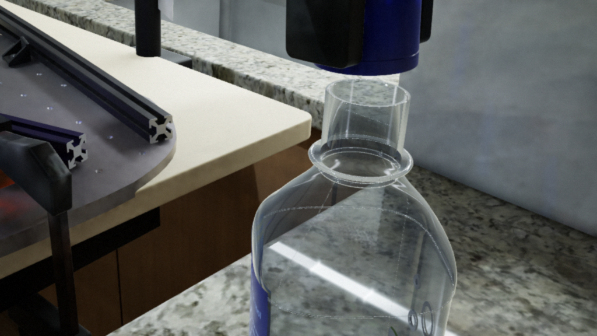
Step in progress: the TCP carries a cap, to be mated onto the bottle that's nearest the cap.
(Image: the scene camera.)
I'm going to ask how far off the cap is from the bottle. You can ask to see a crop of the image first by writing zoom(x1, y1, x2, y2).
zoom(270, 0, 430, 160)
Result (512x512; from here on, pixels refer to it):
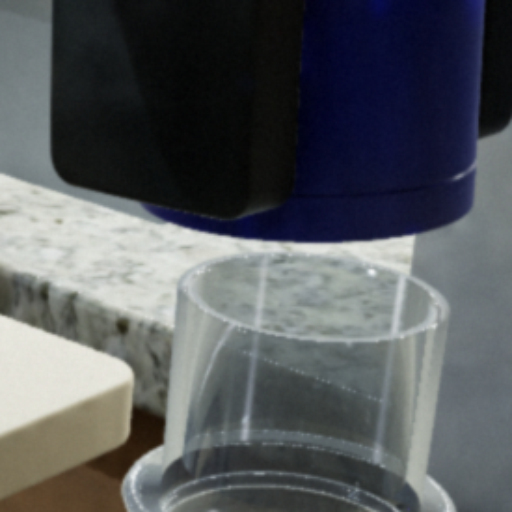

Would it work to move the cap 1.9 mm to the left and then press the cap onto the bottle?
No. That move goes the wrong way. Tilt the cap's top 4° to the right and 2° nearer to the camera, pivoting on its leading end. Move the cap 1.9 mm to the right. Then guide it straight on.
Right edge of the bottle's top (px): (450, 310)
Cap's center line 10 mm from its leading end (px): (307, 88)
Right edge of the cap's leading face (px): (473, 203)
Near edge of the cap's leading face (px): (297, 244)
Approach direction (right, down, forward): [-0.06, 0.89, 0.44]
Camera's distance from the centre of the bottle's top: 19.4 cm
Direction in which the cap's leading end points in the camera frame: [0.00, 0.92, 0.40]
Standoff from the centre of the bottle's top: 8.9 mm
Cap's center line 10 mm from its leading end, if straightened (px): (315, 90)
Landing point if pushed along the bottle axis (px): (293, 291)
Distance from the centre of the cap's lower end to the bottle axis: 2.0 mm
